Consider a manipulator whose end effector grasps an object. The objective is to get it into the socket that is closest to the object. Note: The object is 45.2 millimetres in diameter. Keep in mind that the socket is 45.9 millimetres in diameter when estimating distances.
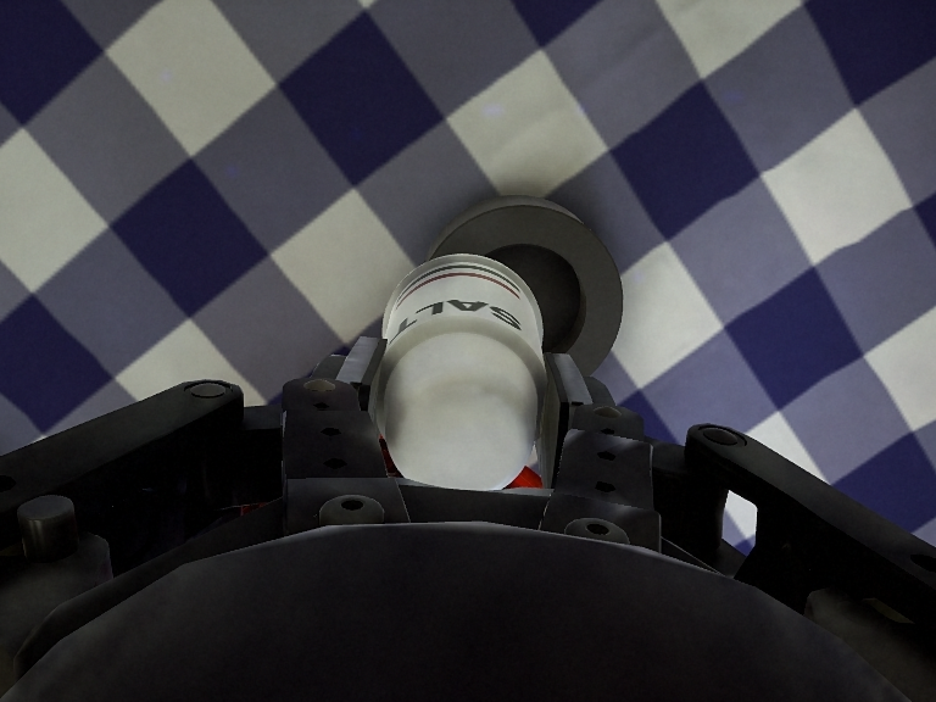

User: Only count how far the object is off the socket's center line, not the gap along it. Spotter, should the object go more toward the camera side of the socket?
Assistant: No
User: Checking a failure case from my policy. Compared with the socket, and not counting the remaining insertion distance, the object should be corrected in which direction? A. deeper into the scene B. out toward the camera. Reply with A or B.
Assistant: A
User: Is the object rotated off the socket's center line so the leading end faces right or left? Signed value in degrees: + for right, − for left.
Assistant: 1.4
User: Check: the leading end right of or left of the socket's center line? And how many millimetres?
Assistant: left, 19 mm
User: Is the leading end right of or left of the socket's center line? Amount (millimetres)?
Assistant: left, 19 mm
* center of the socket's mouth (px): (520, 309)
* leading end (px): (462, 331)
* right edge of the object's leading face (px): (540, 315)
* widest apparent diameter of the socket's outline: 133 px
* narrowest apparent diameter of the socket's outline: 126 px
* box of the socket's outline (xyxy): [454, 244, 586, 371]
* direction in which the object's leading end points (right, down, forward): [0.00, -0.32, 0.95]
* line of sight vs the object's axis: 17.3 degrees
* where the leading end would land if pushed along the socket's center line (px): (460, 291)
